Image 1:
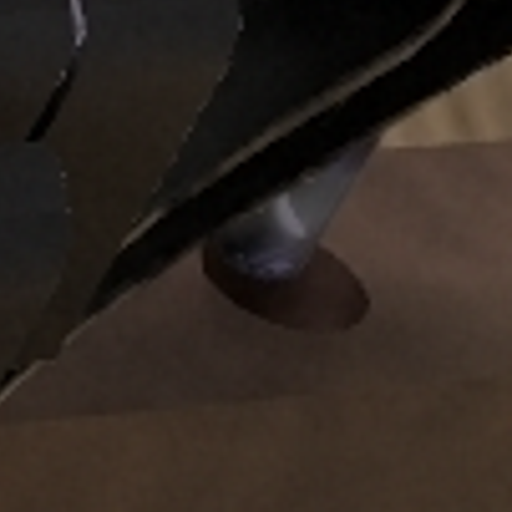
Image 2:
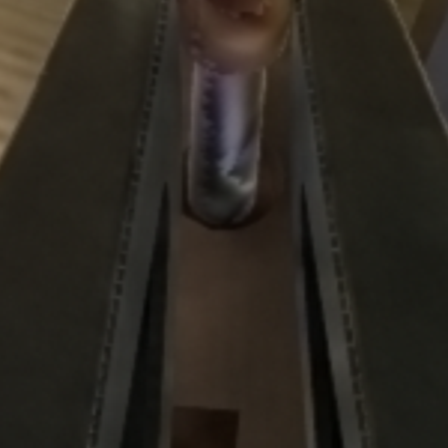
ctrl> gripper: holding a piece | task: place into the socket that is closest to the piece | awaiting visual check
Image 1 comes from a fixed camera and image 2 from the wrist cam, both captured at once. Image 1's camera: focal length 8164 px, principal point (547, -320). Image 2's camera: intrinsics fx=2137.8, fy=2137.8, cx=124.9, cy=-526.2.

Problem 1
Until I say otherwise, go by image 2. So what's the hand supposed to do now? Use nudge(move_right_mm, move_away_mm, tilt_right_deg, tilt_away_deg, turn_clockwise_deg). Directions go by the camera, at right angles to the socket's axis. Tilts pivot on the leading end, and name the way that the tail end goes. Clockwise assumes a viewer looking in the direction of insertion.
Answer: nudge(0.8, 3.0, -9, 2, 0)
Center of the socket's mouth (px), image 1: (283, 277)
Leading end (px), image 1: (253, 250)
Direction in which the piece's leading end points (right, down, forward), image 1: [-0.44, 0.73, 0.52]
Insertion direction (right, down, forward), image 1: [-0.34, 0.83, 0.44]
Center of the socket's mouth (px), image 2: (227, 178)
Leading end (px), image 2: (221, 197)
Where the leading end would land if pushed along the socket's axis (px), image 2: (225, 212)
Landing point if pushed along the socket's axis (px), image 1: (239, 284)
